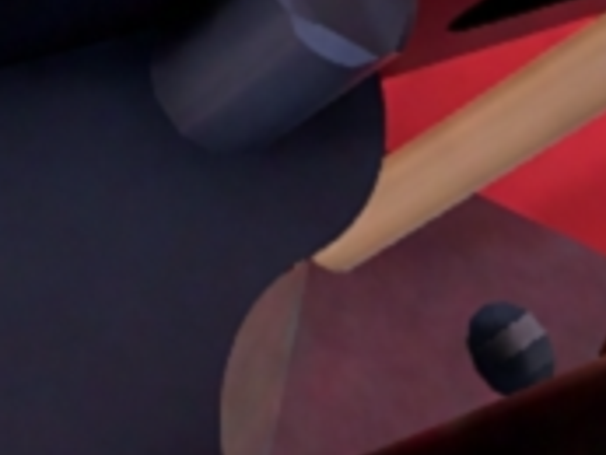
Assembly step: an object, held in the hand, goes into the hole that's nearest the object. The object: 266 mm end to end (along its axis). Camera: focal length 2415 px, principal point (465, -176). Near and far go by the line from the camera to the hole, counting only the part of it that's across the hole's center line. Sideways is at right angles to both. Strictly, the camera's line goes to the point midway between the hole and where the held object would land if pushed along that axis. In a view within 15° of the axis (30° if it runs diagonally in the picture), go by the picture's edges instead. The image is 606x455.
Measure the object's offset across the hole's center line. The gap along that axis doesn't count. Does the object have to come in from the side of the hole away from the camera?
No
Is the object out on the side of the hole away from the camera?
No
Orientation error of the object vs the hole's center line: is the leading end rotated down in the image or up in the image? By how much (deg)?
Up, 5 degrees
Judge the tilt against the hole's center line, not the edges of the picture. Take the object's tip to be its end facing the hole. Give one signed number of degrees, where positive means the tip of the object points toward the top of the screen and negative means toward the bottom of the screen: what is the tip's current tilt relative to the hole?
5
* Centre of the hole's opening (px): (511, 350)
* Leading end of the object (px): (329, 238)
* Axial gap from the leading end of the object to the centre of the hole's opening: 3 mm
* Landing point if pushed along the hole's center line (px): (315, 249)
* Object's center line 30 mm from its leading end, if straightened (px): (506, 91)
